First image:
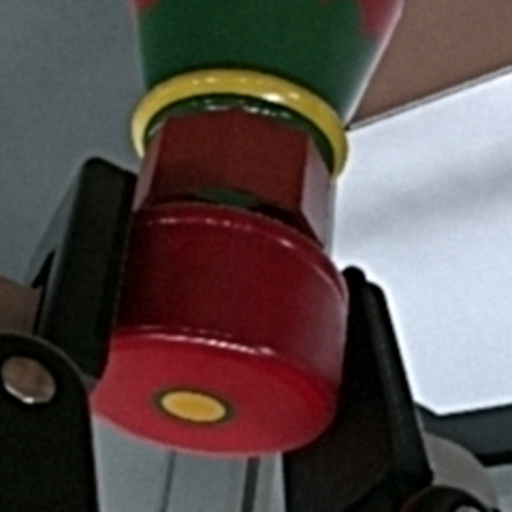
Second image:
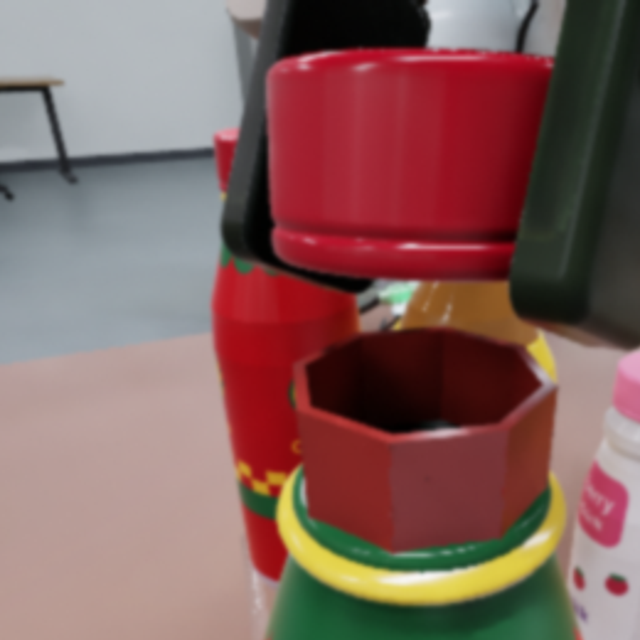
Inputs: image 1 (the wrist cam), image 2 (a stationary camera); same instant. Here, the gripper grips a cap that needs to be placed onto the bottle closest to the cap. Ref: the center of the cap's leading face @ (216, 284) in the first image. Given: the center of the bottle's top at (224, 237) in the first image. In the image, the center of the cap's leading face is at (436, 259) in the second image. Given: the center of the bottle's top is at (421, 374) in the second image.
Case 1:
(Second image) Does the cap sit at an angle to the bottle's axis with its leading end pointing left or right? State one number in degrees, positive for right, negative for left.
-1.1
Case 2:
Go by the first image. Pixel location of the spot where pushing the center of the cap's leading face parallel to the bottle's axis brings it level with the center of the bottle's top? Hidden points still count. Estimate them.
(227, 215)
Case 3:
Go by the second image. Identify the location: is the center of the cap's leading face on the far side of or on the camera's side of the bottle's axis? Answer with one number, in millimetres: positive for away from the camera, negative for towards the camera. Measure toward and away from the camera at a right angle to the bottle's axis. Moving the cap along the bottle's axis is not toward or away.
7
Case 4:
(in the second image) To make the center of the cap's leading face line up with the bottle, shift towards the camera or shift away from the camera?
towards
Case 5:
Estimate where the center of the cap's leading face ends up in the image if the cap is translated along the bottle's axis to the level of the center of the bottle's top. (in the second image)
(436, 351)
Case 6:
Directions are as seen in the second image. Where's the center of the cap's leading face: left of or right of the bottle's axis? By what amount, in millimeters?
2 mm right
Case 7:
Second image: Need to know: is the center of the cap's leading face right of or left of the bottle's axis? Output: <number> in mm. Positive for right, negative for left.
2
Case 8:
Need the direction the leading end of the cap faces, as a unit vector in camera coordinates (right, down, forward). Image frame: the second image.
[-0.03, 0.93, 0.37]
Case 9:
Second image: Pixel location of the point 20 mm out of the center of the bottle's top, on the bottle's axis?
(420, 189)
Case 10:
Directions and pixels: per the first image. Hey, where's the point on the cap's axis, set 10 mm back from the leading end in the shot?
(204, 346)
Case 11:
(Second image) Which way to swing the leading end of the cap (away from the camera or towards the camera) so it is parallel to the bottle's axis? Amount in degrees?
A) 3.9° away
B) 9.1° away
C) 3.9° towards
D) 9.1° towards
B
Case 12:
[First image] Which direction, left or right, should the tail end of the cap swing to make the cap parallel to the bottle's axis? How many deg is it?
1.3° right
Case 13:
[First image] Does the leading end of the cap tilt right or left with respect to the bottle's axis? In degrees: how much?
1.3° right
